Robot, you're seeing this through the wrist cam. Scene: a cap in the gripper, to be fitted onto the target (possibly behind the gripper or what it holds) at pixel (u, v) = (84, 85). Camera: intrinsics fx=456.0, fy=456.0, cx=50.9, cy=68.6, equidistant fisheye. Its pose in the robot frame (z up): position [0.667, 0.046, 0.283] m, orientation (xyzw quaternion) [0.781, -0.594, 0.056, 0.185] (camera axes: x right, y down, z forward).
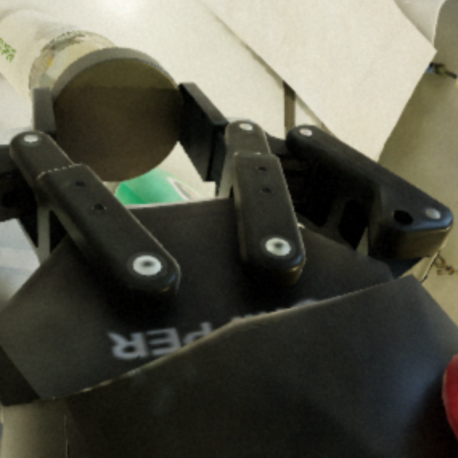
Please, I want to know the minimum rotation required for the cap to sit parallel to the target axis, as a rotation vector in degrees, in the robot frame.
[11, 10, 0]
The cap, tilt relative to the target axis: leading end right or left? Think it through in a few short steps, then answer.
Leading end at (112, 110)
10 mm back along its center line: (117, 121)
If it were straight, that would be at (124, 118)
The difference has a component of 5.7 px left
At about 2.46 px/mm, that's 5.7 / 2.46 = 2.3 mm
Its tail end leans asin(2.3 / 10) = 13° that way, so its leading end points right
Final answer: Right
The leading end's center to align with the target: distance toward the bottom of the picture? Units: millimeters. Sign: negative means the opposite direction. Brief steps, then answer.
Leading end at (112, 110), target at (84, 85)
Gap along the axis ≈ 25.8 mm
Pushed straight on, it lands at (87, 92)
Its miss has a component of 6.6 px toward the bottom of the picture
Scale that way ≈ 2.21 px/mm
Offset = 6.6 / 2.21 = 3.0 mm
Final answer: -3.0
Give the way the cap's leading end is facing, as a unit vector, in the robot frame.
[0.17, -0.19, -0.97]
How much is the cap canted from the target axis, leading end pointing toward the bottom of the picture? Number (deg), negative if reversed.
-6
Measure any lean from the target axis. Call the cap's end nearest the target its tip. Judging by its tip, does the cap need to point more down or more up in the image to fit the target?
down
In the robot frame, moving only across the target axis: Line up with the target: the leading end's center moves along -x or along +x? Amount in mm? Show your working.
Move right ≈ -1.4 mm, along [0.30, -0.95, 0.00]
Move toward the bottom of the picture ≈ -3.0 mm, along [-0.95, -0.30, 0.00]
x: -1.4 × 0.3 + -3.0 × -0.95 = 2.4 mm
Final answer: 2.4 mm +x
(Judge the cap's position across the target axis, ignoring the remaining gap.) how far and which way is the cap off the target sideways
1.4 mm right
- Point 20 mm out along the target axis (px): (103, 98)
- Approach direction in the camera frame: [-0.31, -0.22, 0.93]
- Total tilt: 15 degrees
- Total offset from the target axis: 3.3 mm
